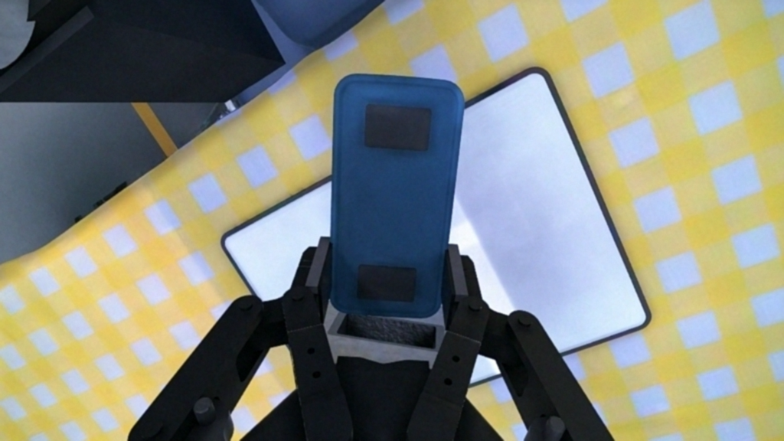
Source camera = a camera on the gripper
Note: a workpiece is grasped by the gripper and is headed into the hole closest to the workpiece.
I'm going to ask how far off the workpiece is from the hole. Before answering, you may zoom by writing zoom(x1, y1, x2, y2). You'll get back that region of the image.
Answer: zoom(120, 0, 550, 430)
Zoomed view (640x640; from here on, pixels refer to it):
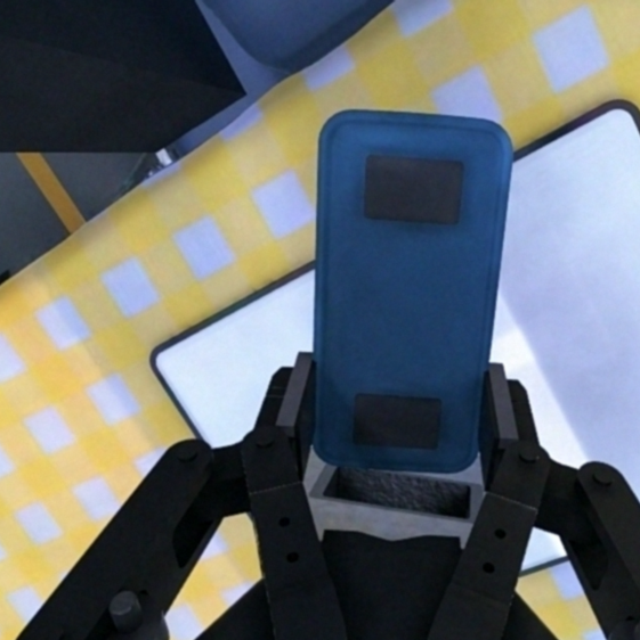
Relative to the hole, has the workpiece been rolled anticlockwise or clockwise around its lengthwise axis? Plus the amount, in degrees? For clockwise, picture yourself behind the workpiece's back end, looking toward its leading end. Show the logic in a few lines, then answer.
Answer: Across its leading end, its midline runs from (329, 452) to (457, 460)
Matched to the hole, that would run from (331, 448) to (458, 464)
So it's rolled about 8° anticlockwise
So: Anticlockwise, 8 deg
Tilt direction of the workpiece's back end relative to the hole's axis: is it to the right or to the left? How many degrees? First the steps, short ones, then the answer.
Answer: Leading end at (393, 456)
50 mm back along its center line: (403, 319)
If it were straight, that would be at (406, 320)
The difference has a component of 2.7 px to the left
At about 3.07 px/mm, that's 2.7 / 3.07 = 0.9 mm
Its back end leans asin(0.9 / 50) = 1° that way, so its leading end points to the right
So: Left, 1 deg
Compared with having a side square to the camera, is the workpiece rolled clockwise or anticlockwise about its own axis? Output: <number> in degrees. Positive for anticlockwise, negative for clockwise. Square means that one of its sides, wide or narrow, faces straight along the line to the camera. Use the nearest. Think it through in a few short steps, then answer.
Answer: Across its leading end, its midline runs from (329, 452) to (457, 460)
Square to the camera, that would run from (329, 451) to (457, 460)
So it's rolled about 1° anticlockwise
So: 1
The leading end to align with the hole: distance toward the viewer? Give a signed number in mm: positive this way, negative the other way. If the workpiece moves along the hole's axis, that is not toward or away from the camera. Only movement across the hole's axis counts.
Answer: -18.0
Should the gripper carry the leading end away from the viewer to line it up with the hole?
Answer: Yes
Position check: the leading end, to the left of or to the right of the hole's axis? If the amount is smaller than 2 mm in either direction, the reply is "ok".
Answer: Left
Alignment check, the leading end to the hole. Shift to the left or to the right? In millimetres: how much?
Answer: Right, 3.2 mm
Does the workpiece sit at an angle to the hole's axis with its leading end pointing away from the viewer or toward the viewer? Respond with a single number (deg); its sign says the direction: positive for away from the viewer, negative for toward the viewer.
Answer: -1
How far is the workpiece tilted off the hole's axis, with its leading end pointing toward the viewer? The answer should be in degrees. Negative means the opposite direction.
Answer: 1
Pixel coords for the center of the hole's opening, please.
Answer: (399, 490)
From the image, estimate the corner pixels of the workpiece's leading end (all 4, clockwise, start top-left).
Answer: (333, 437), (455, 445), (460, 477), (325, 468)
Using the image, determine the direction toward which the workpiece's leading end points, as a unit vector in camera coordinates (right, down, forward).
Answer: [-0.07, 0.96, 0.28]
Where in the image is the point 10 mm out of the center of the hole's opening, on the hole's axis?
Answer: (401, 468)
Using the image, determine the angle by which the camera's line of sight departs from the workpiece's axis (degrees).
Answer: 61 deg
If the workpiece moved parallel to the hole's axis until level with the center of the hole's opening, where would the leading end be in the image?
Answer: (388, 517)
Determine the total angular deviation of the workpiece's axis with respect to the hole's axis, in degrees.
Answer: 2 deg
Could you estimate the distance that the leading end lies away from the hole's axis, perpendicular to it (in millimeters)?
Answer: 18.3 mm
